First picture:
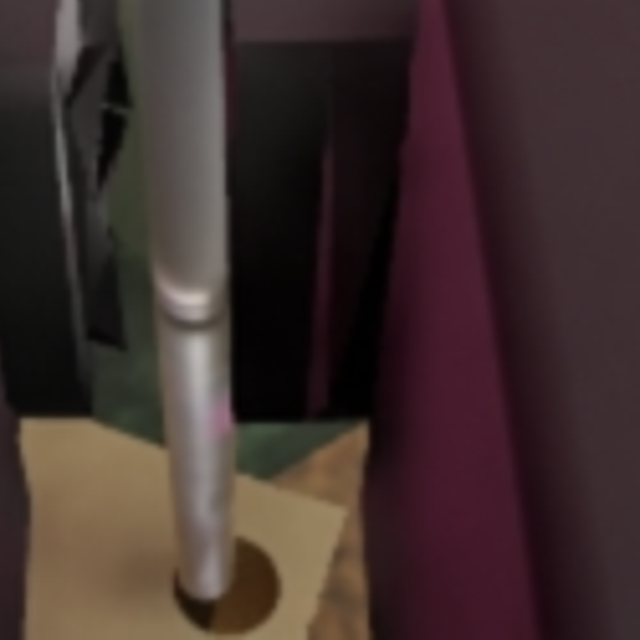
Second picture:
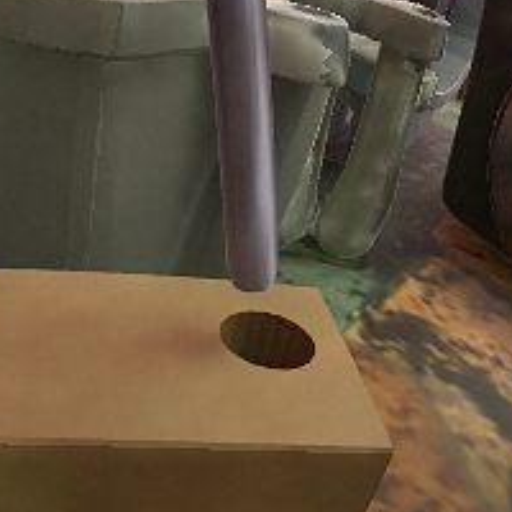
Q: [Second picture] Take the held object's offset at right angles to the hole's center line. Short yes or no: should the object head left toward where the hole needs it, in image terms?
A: No
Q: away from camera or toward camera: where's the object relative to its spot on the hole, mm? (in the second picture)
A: toward camera, 2.3 mm
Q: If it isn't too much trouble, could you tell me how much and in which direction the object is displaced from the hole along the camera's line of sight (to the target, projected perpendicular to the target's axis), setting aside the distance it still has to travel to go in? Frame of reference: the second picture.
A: 2.3 mm toward the camera
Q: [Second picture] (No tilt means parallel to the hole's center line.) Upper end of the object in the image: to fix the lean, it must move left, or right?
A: right
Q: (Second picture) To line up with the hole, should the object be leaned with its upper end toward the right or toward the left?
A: Its upper end should be leaned toward the right.
